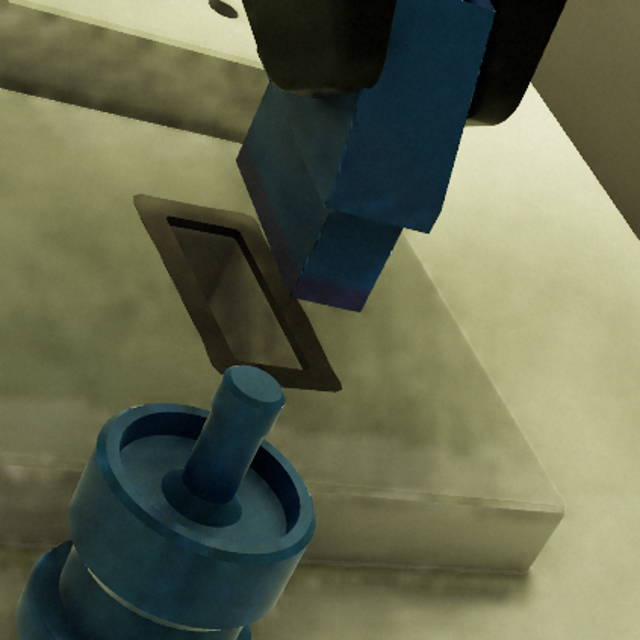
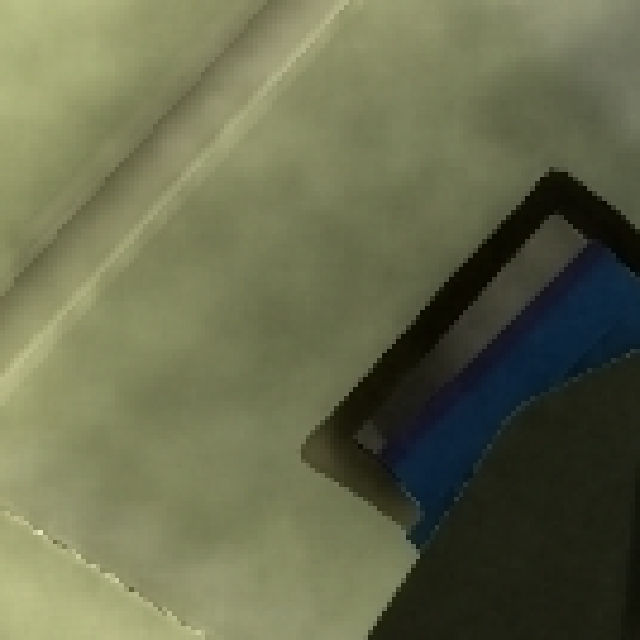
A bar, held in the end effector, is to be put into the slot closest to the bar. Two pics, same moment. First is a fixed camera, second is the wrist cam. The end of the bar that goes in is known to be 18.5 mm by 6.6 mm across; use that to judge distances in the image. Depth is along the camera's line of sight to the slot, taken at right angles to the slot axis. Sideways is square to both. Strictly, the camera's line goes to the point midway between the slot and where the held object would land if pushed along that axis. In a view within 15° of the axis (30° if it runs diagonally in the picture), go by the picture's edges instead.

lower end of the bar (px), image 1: [296, 234]
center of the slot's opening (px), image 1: [237, 292]
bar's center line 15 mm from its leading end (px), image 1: [368, 83]
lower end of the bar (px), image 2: [516, 375]
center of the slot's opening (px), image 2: [489, 354]
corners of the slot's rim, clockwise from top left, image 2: [553, 210], [624, 271], [426, 496], [349, 440]
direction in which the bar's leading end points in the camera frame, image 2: [-0.48, -0.32, 0.82]
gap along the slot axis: 7.2 mm
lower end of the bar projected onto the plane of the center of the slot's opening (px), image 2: [471, 325]
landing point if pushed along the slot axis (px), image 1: [265, 301]
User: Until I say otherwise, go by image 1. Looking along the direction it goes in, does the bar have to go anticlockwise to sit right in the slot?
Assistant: Yes
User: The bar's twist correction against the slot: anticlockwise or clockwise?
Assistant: The twist correction is anticlockwise.
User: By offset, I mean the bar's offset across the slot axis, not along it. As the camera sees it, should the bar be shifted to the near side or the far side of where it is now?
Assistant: the near side
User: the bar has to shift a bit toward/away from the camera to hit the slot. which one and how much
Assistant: toward, 0.8 mm
